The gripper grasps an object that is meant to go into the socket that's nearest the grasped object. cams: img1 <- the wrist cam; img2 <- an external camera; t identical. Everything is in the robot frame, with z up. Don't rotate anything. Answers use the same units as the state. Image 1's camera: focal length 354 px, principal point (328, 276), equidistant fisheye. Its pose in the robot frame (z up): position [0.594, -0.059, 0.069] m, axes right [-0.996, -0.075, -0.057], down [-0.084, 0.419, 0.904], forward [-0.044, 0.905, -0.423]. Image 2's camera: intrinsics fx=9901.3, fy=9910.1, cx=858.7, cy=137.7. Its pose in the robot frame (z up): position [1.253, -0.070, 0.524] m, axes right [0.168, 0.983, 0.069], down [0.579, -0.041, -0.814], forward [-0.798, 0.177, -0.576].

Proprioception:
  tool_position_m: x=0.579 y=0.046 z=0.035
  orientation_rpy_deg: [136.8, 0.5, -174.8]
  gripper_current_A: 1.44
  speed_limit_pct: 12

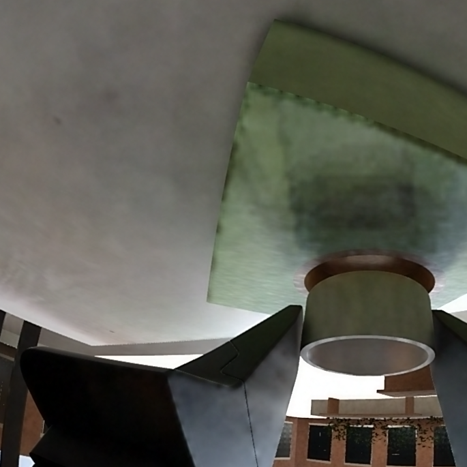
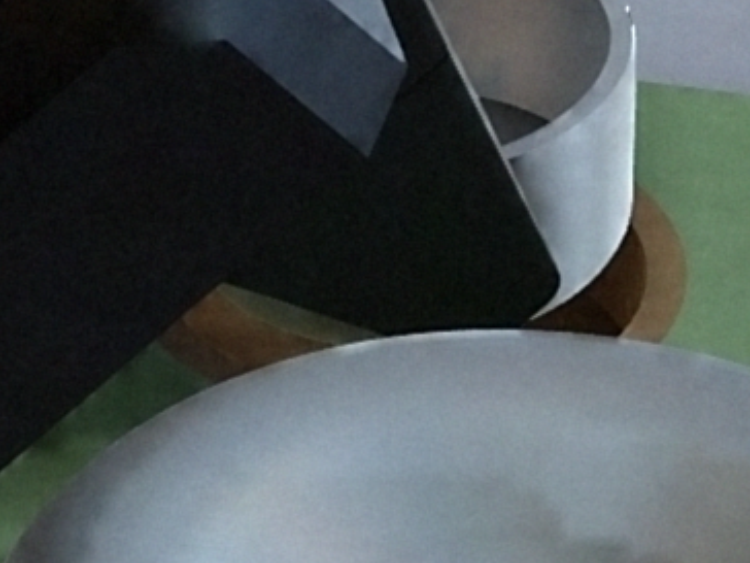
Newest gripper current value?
1.44 A

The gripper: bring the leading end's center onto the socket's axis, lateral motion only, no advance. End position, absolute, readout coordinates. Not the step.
x=0.579 y=0.046 z=0.035
